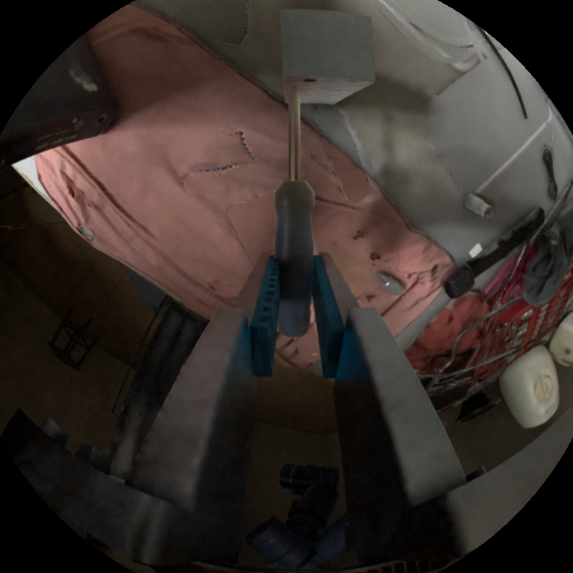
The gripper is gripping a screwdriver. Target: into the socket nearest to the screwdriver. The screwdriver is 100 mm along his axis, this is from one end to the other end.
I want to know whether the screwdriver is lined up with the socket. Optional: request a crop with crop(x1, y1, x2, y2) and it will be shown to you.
crop(240, 60, 340, 160)
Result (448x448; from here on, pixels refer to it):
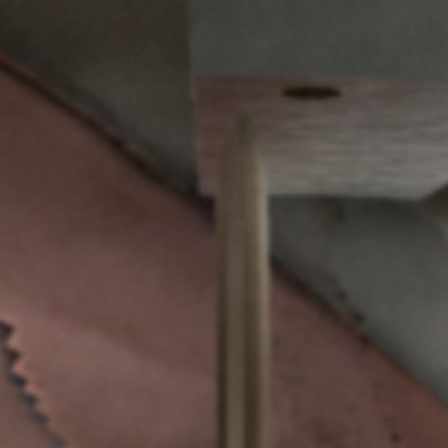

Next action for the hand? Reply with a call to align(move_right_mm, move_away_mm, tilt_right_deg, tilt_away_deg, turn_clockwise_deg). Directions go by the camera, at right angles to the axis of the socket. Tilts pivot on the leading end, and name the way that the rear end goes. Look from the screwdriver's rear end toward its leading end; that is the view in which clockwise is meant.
align(5.5, 0.2, 1, 11, 0)

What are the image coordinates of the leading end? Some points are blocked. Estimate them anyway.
x=239, y=113

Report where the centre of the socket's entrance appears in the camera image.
x=311, y=93

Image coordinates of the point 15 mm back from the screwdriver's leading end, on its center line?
x=242, y=281

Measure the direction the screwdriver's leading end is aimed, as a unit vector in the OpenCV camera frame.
[-0.01, -0.88, -0.47]

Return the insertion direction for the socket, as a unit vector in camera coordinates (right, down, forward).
[-0.04, -0.78, -0.63]

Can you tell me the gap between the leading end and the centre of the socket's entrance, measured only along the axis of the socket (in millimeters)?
2

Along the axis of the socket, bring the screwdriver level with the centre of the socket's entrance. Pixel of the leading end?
x=238, y=93
